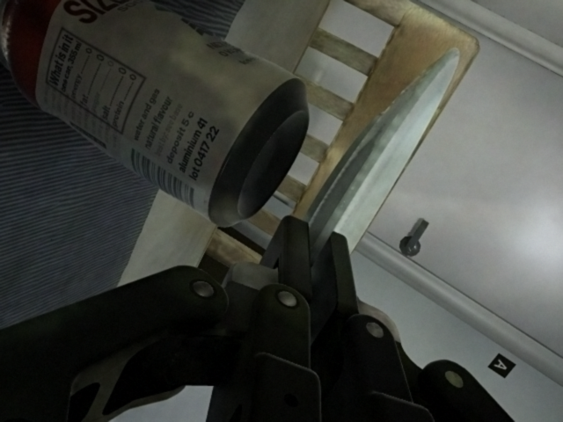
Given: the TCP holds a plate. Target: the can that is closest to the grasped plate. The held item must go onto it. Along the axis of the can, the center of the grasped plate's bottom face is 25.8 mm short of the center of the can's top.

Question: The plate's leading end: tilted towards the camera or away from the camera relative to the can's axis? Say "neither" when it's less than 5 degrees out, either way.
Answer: neither
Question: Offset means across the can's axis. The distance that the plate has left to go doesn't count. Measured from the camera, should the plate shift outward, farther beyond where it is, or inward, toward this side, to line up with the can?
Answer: Inward
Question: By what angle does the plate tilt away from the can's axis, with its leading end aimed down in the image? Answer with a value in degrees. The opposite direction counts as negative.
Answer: +1
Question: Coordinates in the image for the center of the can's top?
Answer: [272, 168]
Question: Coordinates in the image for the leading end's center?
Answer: [333, 197]
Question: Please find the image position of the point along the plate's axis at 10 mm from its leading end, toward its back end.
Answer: [355, 211]
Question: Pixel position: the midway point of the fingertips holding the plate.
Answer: [301, 252]
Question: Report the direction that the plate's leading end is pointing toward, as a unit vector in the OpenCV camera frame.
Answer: [-0.82, -0.53, 0.20]
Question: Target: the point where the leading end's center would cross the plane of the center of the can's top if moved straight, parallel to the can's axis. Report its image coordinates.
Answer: [281, 163]
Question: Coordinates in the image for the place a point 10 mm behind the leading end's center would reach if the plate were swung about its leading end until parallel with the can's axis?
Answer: [355, 211]
